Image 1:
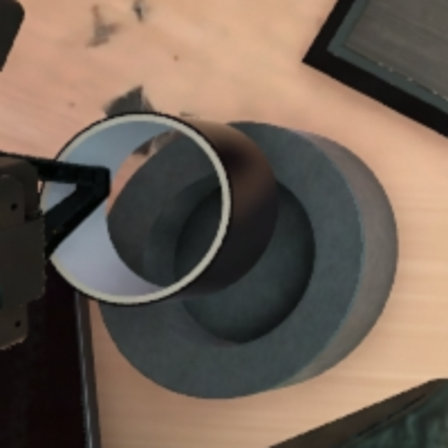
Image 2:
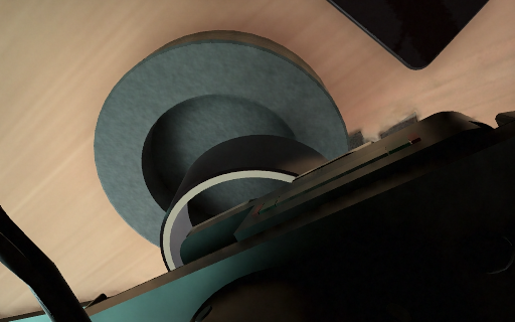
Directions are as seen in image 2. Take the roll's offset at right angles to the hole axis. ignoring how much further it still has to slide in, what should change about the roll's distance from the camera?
make it closer
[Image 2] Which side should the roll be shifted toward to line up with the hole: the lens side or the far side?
the lens side
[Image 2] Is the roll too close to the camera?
No.
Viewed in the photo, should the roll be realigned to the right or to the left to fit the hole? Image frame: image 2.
Left
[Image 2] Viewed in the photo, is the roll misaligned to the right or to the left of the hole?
Right
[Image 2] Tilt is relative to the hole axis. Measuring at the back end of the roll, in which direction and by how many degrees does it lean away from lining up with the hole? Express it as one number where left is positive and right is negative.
+3.6°
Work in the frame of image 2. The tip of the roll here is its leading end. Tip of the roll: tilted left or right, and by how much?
Right by 3.6°
